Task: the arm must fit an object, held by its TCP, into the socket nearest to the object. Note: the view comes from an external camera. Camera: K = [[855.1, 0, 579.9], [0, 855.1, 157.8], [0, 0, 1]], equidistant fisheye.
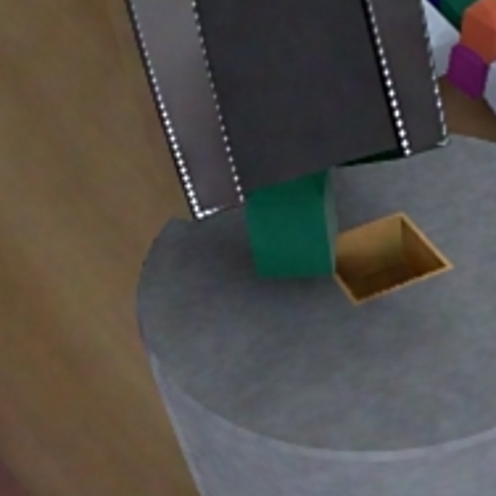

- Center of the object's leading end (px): (299, 252)
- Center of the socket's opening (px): (380, 255)
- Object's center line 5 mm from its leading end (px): (292, 214)
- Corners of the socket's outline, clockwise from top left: (315, 244), (400, 215), (447, 266), (357, 301)
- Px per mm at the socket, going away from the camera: 5.8
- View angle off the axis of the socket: 51°
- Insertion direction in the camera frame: [-0.07, 0.84, 0.53]
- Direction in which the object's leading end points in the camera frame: [-0.06, 0.84, 0.54]
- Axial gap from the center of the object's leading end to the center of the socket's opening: 2.3 mm
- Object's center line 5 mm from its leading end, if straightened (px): (293, 214)
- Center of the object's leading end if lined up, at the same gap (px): (378, 239)
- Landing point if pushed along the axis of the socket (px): (301, 268)

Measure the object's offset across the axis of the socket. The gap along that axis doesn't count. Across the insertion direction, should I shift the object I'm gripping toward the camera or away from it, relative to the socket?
I should shift it away from the camera.

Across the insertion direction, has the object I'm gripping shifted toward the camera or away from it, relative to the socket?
It has shifted toward the camera.

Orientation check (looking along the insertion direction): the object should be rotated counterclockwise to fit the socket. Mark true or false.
True

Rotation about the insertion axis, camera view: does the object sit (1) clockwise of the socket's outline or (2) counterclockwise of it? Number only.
1

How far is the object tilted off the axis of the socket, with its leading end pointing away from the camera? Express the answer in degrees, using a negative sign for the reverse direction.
0

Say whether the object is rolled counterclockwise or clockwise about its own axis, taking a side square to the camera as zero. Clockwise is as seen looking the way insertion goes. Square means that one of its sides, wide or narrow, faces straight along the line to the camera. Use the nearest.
Clockwise
